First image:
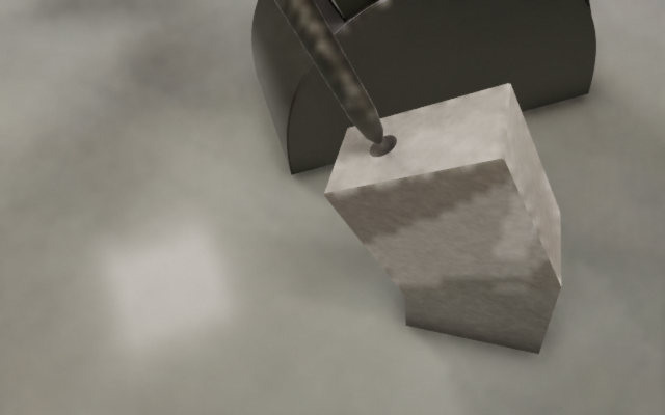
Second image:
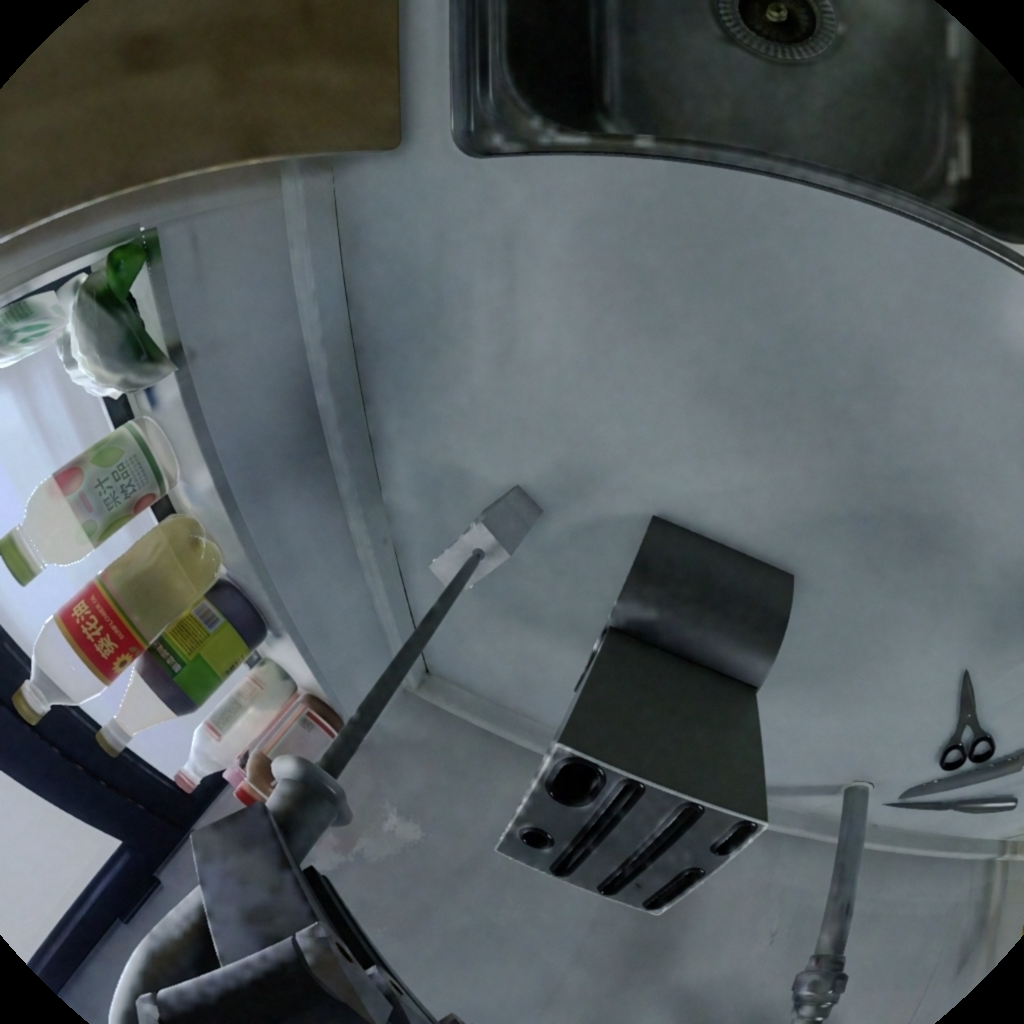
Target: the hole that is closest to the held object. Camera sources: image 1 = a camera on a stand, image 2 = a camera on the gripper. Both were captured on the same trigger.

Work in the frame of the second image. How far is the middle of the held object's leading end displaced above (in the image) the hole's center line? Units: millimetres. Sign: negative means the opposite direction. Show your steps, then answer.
Leading end at [478, 555], hole at [478, 554]
Gap along the axis ≈ 1.4 mm
Pushed straight in, it lands at [478, 554]
Its miss has a component of 0.1 px toward the top of the picture
Scale that way ≈ 1.47 px/mm
Offset = 0.1 / 1.47 = 0.1 mm
Answer: +0.1
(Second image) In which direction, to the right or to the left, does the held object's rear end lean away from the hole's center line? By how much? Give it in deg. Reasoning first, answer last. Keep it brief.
Leading end at [478, 555]
50 mm back along its center line: [451, 592]
If it were straight, that would be at [447, 588]
The difference has a component of 4.2 px to the right
At about 1.75 px/mm, that's 4.2 / 1.75 = 2.4 mm
Its rear end leans asin(2.4 / 50) = 3° that way, so its leading end points to the left
Answer: Right, 3°
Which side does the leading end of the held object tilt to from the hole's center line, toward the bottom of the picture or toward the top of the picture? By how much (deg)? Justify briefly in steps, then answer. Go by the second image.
Leading end at [478, 555]
50 mm back along its center line: [451, 592]
If it were straight, that would be at [447, 588]
The difference has a component of 3.2 px toward the bottom of the picture
At about 1.68 px/mm, that's 3.2 / 1.68 = 1.9 mm
Its rear end leans asin(1.9 / 50) = 2° that way, so its leading end points toward the top of the picture
Answer: Up, 2°
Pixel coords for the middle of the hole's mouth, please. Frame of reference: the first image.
[383, 146]
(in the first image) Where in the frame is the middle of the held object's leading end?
[380, 142]
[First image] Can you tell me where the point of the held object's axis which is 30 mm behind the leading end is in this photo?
[327, 55]
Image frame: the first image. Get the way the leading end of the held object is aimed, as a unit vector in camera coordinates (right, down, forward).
[0.50, 0.67, 0.55]
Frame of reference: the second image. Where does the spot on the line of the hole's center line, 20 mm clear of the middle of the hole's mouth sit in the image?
[467, 566]
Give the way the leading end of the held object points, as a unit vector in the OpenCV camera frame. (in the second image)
[0.21, -0.32, 0.92]
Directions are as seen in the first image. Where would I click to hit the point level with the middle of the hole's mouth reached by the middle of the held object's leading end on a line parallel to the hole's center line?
[382, 146]
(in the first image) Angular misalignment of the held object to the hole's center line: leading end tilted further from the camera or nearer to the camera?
Nearer
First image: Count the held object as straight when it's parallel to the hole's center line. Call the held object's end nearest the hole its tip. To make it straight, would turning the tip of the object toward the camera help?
No
